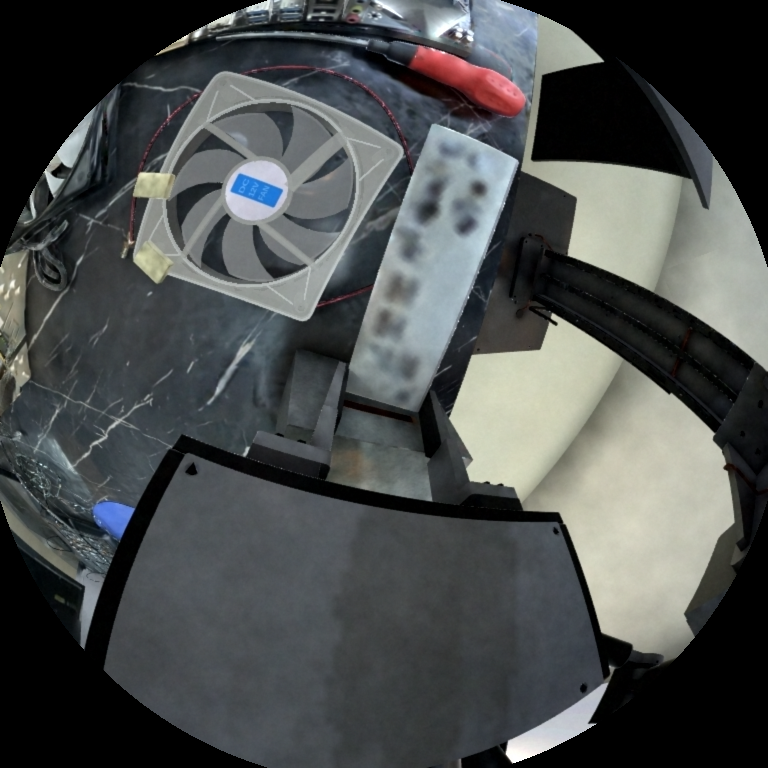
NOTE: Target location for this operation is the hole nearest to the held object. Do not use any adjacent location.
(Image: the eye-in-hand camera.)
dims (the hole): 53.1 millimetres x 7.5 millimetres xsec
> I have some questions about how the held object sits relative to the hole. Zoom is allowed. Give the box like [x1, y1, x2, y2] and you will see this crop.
[240, 140, 690, 590]
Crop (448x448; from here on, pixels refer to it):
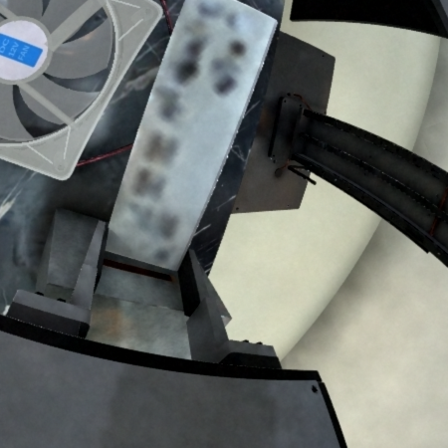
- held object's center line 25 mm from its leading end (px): [153, 224]
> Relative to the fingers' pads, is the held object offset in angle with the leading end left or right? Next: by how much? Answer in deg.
2° right
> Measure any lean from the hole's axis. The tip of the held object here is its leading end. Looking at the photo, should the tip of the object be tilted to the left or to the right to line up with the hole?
To the left.
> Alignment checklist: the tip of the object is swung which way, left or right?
right
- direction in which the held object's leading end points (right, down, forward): [-0.32, 0.86, 0.41]
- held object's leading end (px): [140, 260]
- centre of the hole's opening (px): [135, 269]
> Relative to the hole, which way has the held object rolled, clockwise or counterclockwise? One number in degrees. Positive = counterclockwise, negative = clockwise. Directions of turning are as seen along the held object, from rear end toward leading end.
-15
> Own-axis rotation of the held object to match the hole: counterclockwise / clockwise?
counterclockwise
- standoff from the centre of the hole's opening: 6.7 mm
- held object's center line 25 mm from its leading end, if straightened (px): [158, 226]
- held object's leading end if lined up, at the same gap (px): [139, 261]
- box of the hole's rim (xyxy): [95, 256, 171, 281]
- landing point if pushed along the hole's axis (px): [135, 268]
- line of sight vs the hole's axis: 59°
